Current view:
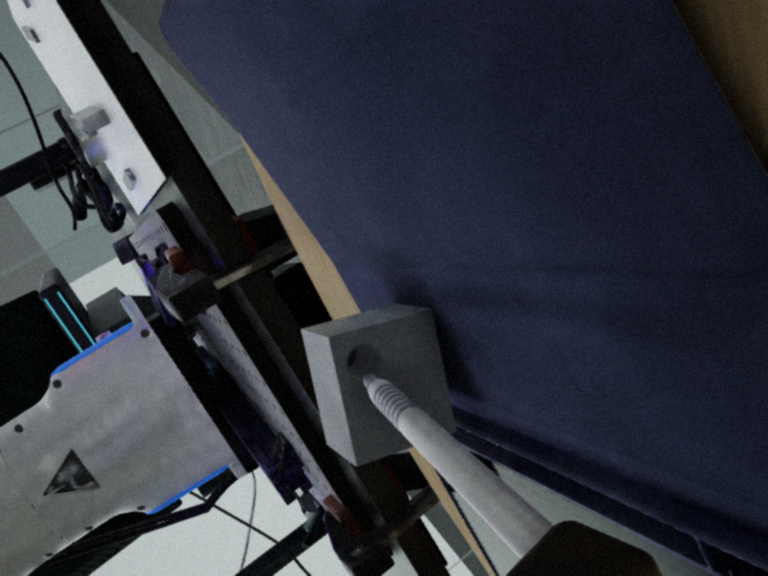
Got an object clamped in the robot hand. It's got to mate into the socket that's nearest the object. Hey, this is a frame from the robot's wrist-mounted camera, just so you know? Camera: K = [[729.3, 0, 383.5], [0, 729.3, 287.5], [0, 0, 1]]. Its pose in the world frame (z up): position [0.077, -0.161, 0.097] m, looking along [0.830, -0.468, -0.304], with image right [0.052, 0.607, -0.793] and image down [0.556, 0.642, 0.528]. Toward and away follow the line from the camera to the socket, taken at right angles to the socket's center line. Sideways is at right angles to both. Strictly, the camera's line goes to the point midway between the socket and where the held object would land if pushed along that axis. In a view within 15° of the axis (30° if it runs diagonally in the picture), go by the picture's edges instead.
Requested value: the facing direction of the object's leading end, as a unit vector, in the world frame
[0.71, -0.69, -0.14]

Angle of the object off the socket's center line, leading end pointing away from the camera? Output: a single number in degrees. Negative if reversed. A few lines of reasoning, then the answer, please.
Leading end at (368, 379)
50 mm back along its center line: (411, 421)
If it were straight, that would be at (429, 404)
The difference has a component of 10.1 px closer to the camera
At about 3.08 px/mm, that's 10.1 / 3.08 = 3.3 mm
Its tail end leans asin(3.3 / 50) = 4° that way, so its leading end points farther from the camera
Answer: 4

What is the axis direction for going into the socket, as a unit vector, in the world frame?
[0.73, -0.68, 0.00]

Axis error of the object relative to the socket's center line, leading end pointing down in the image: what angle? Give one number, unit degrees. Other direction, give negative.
-7

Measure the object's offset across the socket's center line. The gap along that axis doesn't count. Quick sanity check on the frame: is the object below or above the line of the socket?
Below

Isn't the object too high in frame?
No

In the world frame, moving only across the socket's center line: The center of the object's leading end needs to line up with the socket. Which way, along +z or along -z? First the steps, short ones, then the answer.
Move down in the image ≈ -5.3 mm, along [0.40, 0.43, 0.81]
Move farther from the camera ≈ -0.4 mm, along [0.55, 0.59, -0.59]
z: -5.3 × 0.81 + -0.4 × -0.59 = -4.1 mm
Answer: -z
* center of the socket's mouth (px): (364, 362)
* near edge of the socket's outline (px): (348, 355)
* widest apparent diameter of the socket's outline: 38 px
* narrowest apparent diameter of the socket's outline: 35 px
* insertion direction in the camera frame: [-0.38, -0.03, 0.93]

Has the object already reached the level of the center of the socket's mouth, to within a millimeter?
no
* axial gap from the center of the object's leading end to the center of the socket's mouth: 7.6 mm
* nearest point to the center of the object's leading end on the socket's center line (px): (372, 364)
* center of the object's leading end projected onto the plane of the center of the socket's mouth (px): (360, 376)
